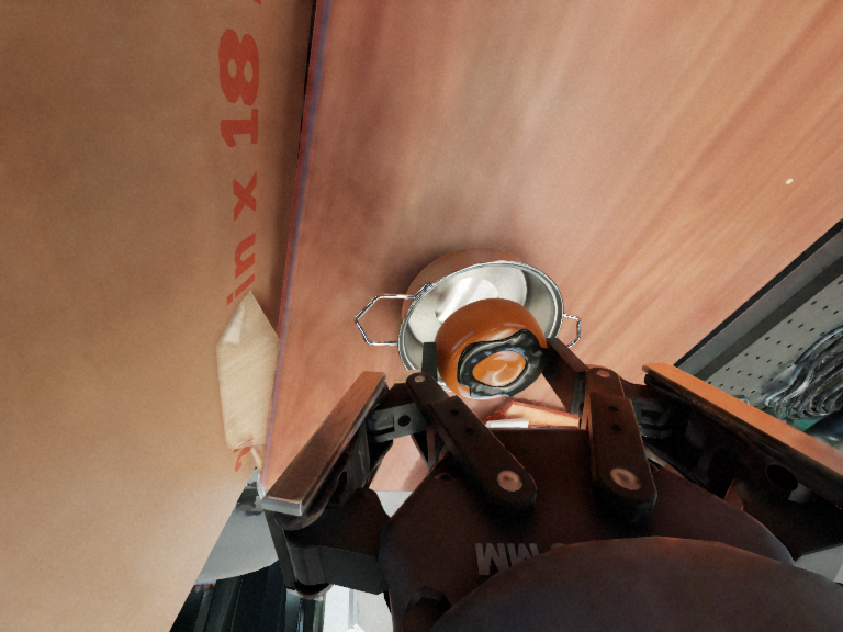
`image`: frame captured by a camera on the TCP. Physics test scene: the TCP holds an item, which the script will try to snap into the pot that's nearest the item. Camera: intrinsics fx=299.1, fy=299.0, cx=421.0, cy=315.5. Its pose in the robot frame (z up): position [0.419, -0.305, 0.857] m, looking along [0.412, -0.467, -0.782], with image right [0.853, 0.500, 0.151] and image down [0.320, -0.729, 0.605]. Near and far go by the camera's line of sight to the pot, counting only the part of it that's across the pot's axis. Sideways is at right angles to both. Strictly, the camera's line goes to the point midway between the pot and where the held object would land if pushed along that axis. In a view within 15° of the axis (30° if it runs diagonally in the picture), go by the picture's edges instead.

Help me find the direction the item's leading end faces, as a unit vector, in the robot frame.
[0.01, 0.00, -1.00]
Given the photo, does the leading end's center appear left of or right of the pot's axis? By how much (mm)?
right, 0.4 mm
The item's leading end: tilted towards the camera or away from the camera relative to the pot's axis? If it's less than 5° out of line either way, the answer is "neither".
neither
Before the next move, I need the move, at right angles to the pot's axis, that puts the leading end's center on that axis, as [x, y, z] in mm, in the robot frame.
[-0.1, -0.4, 0.0]
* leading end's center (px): [482, 337]
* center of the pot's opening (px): [481, 337]
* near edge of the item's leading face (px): [466, 302]
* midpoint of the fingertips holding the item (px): [487, 352]
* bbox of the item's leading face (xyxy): [434, 296, 529, 371]
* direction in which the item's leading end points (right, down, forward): [-0.15, -0.60, 0.79]
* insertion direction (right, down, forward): [-0.15, -0.60, 0.78]
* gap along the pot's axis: 0.3 mm
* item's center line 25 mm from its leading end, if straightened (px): [497, 369]
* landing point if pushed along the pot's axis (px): [482, 337]
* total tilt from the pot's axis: 1°
